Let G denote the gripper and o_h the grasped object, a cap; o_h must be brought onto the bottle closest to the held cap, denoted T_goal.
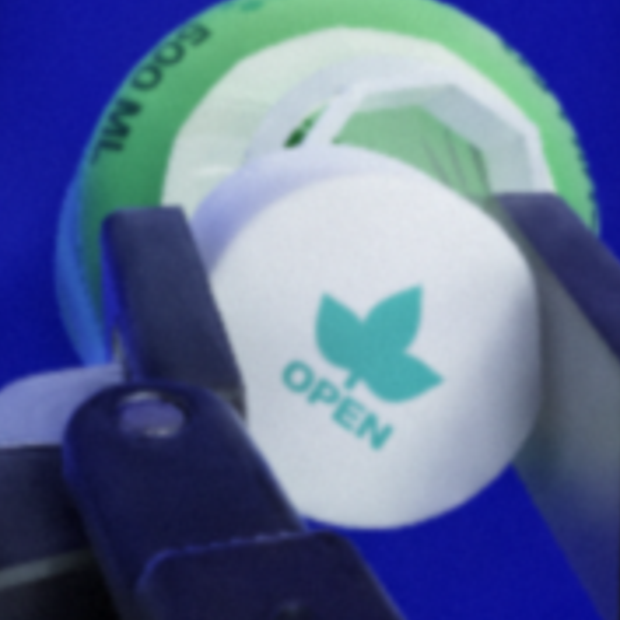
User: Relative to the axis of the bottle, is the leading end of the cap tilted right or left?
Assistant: left
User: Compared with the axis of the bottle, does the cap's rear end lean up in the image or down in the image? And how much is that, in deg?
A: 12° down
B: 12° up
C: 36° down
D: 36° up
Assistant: A
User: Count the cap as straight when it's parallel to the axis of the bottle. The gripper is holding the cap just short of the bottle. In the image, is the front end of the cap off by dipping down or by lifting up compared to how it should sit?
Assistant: up
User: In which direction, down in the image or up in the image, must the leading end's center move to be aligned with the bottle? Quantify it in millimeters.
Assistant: up, 10.9 mm
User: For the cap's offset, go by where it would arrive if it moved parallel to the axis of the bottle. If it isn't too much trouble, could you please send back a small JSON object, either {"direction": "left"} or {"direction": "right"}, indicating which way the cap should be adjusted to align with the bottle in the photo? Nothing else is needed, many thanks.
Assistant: {"direction": "right"}
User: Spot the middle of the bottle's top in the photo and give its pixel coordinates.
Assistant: [427, 190]
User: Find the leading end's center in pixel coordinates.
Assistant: [323, 303]
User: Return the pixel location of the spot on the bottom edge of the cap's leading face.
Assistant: [323, 463]
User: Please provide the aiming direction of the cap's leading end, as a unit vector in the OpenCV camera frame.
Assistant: [0.01, -0.02, 1.00]
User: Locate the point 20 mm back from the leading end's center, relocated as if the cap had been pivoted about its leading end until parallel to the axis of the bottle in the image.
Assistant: [361, 298]
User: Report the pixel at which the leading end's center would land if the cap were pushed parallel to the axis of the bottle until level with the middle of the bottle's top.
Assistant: [314, 305]
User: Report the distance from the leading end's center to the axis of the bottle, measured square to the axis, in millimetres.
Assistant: 15.6 mm
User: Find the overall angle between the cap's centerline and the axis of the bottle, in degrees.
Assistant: 12°
